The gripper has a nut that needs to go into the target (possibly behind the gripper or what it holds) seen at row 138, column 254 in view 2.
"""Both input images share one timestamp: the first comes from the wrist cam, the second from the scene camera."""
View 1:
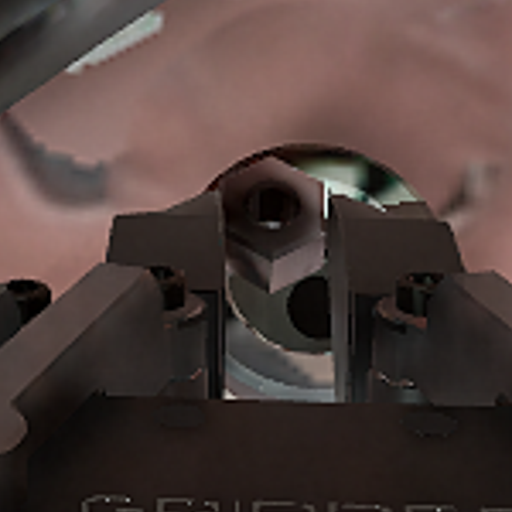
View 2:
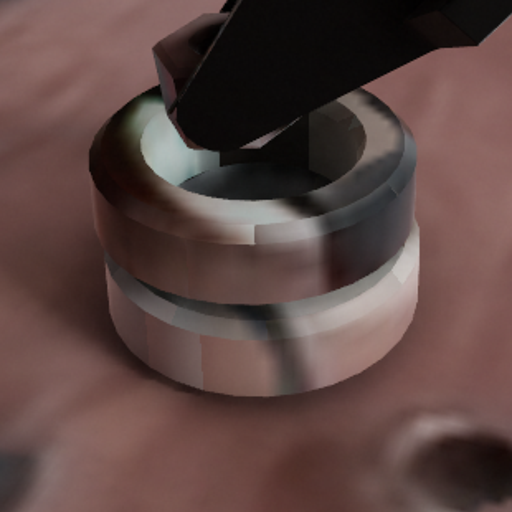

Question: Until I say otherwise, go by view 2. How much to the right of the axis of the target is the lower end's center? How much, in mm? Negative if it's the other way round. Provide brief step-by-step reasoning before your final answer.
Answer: Lower end at (238, 119), target at (254, 138)
Gap along the axis ≈ 6.4 mm
Pushed straight in, it lands at (240, 167)
Its miss has a component of 15.2 px to the left
Scale that way ≈ 8.82 px/mm
Offset = 15.2 / 8.82 = 1.7 mm
Final answer: -1.7
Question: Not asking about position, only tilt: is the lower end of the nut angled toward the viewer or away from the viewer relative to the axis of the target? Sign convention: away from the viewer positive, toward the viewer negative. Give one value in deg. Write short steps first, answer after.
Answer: If it were straight, the nut would be seen about 59° from end-on
It's seen about 61° from end-on
Its back end leans 61 - 59 = 2° away from the viewer, so its lower end points toward the viewer
Final answer: -2
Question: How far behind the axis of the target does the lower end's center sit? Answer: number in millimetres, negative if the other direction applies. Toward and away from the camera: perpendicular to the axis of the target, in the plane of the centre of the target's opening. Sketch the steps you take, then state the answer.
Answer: View 2: lower end at (238, 119), target at (254, 138)
View 1: lower end at (269, 243), target at (314, 264)
Let g be the gap along the axis, d the offset away from view 2's camera, and s the offset to the right in view 2
s ≈ -1.7 mm
In view 2 it looks 2.2 mm out along the axis: 0.85 g + 0.53 d = 2.2
In view 1 it looks -6.3 mm across the axis (right is positive): 0.93 d + 0.35 s = -6.3
Solving: g = 6.4 mm, d = -6.1 mm
Final answer: -6.1
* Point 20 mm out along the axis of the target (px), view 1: (322, 206)
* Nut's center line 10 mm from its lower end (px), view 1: (271, 204)
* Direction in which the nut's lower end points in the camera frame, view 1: [0.03, 0.63, 0.78]
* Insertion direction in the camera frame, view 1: [0.03, 0.52, 0.86]
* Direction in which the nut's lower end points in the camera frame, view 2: [0.10, 0.85, 0.52]
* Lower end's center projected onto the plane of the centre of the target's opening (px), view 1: (268, 260)
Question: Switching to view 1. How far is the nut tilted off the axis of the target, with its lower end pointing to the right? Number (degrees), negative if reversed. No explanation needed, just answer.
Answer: 1
